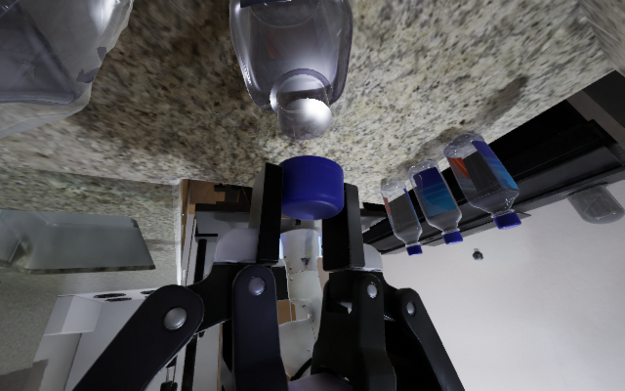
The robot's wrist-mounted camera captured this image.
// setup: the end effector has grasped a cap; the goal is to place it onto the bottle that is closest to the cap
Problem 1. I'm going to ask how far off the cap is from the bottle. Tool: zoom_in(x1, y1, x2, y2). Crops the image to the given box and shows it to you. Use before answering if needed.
zoom_in(200, 70, 390, 260)
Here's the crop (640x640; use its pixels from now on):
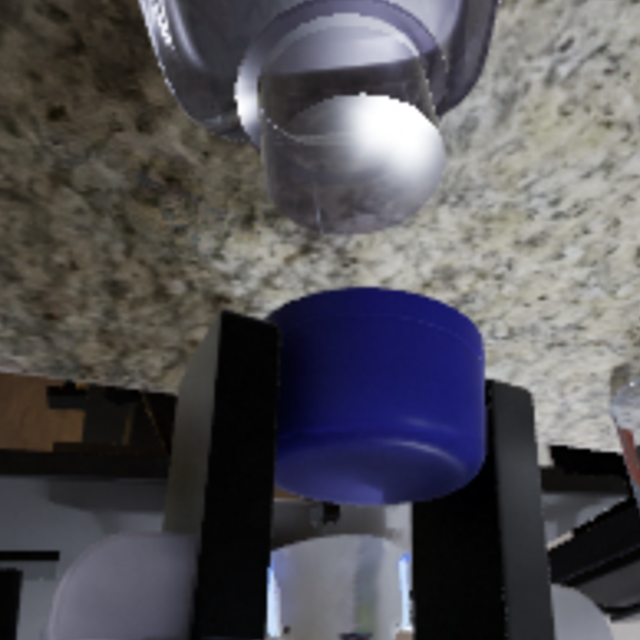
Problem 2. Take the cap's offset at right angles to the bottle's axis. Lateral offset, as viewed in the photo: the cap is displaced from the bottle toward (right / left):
Left
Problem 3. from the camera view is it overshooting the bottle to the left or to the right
to the left
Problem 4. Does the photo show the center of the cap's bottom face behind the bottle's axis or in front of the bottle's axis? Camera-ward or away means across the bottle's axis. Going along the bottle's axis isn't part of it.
Behind
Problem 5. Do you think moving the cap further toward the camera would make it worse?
No
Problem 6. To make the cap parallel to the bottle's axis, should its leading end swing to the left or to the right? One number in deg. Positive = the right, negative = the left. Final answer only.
-9
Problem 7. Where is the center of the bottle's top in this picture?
(355, 172)
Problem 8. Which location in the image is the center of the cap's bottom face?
(369, 349)
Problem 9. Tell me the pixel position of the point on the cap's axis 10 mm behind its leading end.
(367, 416)
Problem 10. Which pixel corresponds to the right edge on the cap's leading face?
(484, 346)
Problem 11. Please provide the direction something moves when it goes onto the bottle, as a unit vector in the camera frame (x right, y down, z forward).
[-0.13, -0.88, 0.45]
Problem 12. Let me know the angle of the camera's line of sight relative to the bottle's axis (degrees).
44
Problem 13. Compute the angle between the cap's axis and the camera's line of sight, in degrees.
61
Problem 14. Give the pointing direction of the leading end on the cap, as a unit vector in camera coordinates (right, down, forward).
[0.02, -0.92, 0.39]
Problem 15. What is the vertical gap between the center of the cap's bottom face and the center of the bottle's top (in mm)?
24
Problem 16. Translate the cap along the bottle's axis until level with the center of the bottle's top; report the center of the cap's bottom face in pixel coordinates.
(349, 217)
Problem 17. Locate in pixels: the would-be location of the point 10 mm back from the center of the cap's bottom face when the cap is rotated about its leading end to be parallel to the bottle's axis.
(379, 413)
